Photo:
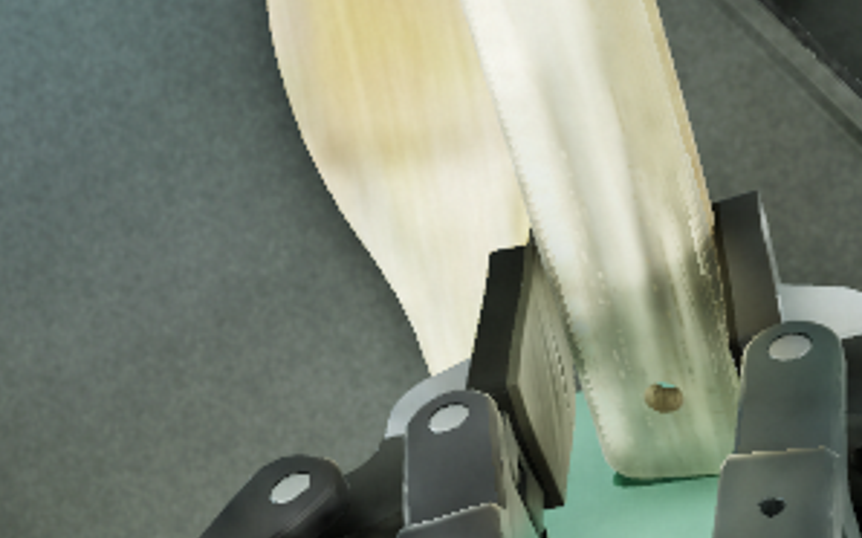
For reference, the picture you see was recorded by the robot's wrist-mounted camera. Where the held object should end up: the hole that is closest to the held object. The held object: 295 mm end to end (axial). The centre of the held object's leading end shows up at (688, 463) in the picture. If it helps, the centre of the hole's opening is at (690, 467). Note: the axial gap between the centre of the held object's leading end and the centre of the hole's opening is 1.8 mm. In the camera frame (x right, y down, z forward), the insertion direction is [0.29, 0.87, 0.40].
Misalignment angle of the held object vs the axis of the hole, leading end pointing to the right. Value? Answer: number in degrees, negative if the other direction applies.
-1
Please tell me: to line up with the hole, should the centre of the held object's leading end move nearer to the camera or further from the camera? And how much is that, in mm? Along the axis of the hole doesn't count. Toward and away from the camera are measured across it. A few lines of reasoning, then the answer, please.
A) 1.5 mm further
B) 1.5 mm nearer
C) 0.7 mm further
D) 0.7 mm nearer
Leading end at (688, 463), hole at (690, 467)
Gap along the axis ≈ 1.8 mm
Pushed straight in, it lands at (690, 472)
Its miss has a component of 5.0 px nearer to the camera
Scale that way ≈ 3.3 px/mm
Offset = 5.0 / 3.3 = 1.5 mm
Answer: A
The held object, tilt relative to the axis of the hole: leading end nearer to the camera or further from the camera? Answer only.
further
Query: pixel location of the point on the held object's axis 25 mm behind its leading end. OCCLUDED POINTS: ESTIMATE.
(654, 356)
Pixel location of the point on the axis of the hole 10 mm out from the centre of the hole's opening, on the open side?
(674, 418)
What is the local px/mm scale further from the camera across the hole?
3.3
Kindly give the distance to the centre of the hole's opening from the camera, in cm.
22.5 cm
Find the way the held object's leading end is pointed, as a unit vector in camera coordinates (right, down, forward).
[0.24, 0.76, 0.61]
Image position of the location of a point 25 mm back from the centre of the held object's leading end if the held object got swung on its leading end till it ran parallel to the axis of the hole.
(645, 336)
